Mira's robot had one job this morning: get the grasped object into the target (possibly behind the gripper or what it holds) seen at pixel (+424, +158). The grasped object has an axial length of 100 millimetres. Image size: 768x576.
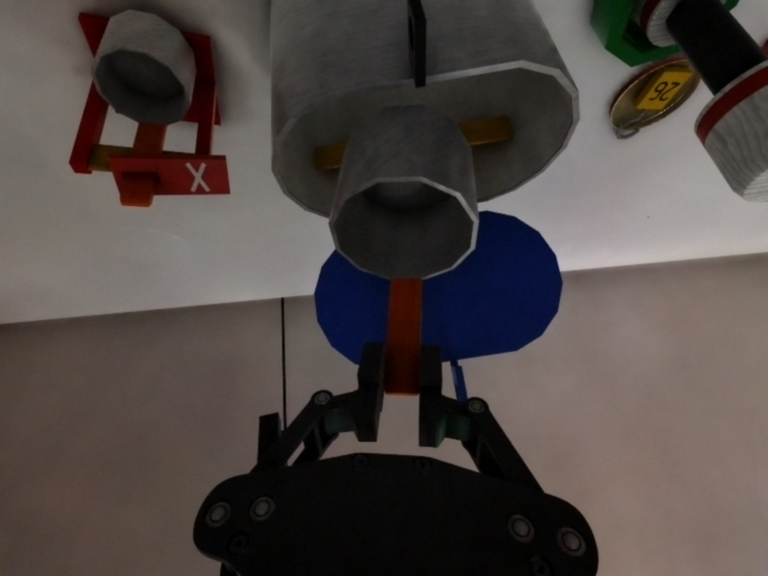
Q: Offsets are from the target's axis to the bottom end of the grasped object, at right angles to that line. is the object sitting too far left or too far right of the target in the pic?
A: too far left
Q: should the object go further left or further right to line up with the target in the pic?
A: further right
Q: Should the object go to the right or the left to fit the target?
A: It should go to the right.
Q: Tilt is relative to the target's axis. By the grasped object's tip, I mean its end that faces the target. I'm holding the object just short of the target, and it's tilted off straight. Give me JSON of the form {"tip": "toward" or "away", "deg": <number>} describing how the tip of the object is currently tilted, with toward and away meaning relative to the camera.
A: {"tip": "away", "deg": 13}
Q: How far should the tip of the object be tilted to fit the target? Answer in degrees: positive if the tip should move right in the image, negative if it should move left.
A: -9°
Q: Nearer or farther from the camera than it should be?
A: nearer
